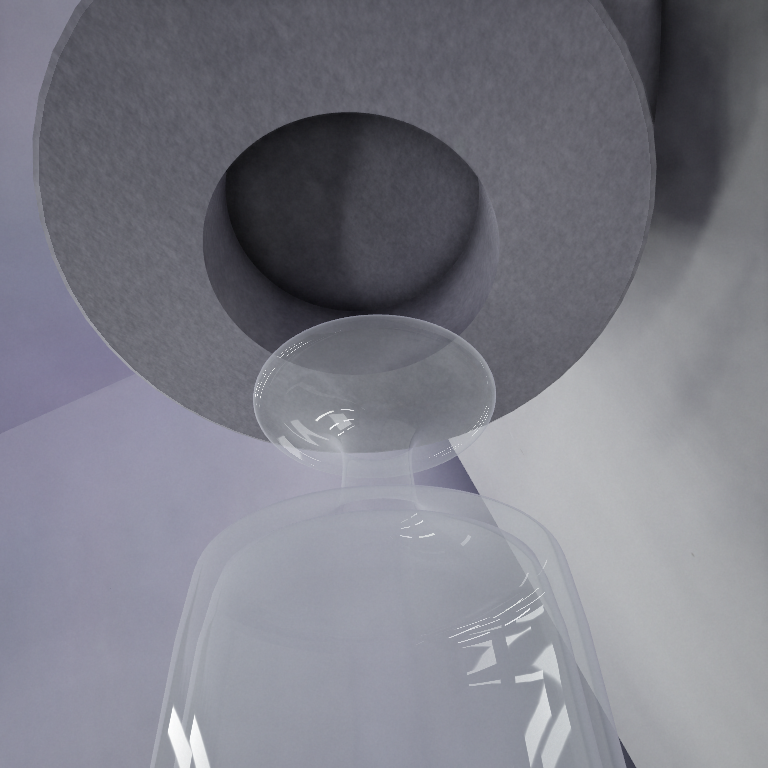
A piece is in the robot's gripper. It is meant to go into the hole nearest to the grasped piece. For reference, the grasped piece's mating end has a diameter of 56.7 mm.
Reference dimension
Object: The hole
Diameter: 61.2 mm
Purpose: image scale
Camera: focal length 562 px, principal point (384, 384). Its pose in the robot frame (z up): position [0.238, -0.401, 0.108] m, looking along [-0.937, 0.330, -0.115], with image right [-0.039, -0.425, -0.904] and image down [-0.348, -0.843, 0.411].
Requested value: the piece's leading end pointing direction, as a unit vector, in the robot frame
[-0.36, 0.86, -0.35]
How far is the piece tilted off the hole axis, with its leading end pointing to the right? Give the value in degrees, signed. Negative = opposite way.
0
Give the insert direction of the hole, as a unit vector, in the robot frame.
[-0.44, 0.83, -0.33]
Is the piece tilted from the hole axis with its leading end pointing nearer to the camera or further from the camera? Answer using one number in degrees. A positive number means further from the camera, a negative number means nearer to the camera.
-5
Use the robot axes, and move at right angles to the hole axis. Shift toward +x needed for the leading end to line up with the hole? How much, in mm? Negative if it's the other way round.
29.1
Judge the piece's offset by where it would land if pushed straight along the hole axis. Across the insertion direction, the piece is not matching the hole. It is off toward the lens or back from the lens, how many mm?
Back from the lens, 32.2 mm.
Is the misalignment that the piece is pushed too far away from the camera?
Yes
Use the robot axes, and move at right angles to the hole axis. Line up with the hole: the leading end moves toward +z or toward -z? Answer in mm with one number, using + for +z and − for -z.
-3.4
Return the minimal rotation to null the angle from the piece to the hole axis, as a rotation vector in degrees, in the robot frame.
[0, 2, 5]
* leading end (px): (375, 399)
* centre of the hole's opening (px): (353, 266)
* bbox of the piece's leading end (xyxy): [255, 310, 493, 465]
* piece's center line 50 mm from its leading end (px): (382, 611)
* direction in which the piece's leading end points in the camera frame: [-0.04, -0.75, 0.67]
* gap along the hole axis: 7.2 mm
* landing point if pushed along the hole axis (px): (374, 379)
